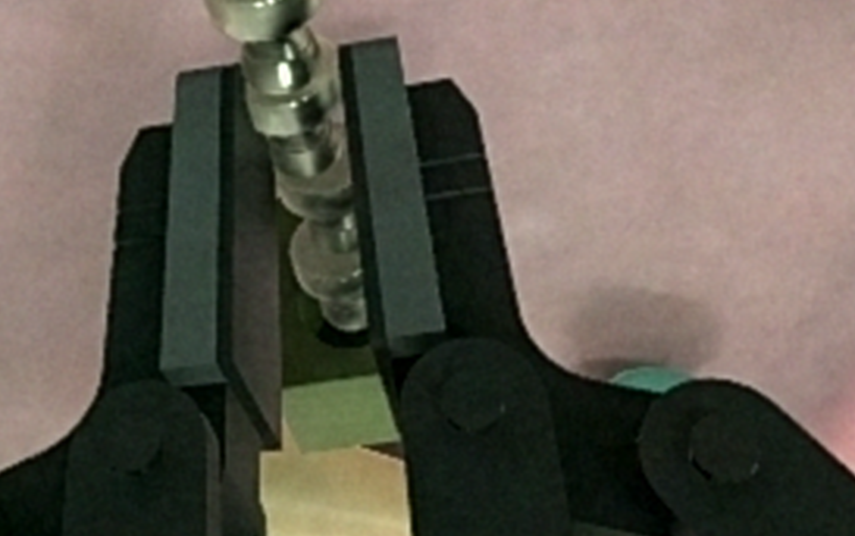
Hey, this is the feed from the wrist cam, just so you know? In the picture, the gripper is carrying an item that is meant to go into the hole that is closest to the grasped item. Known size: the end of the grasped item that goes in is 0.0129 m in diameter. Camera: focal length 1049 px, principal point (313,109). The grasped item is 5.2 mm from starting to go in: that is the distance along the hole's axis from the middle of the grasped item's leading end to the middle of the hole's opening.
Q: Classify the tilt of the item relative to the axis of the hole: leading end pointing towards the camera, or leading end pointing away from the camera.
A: towards

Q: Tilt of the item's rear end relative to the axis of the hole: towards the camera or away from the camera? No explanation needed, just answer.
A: away

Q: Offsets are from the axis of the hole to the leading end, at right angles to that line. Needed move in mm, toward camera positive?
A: -3.6 mm

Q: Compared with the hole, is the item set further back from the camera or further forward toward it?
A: Further forward

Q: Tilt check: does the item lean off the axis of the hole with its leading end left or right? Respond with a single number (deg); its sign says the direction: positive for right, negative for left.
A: 2

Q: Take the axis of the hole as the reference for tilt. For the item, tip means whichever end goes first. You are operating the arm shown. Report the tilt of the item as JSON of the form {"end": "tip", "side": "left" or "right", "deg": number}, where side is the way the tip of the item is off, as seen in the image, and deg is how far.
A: {"end": "tip", "side": "right", "deg": 2}

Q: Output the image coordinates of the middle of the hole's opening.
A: (349,298)

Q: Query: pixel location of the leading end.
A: (355,307)

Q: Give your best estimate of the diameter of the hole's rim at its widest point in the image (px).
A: 104

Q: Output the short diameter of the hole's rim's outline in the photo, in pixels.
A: 97

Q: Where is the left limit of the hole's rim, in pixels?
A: (298,310)

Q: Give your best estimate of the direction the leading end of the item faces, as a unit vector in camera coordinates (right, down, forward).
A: [0.19, 0.68, 0.70]

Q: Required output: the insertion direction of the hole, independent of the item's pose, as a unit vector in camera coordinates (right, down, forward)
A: [0.11, 0.51, 0.85]

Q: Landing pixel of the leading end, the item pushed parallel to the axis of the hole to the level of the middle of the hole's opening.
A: (357,320)
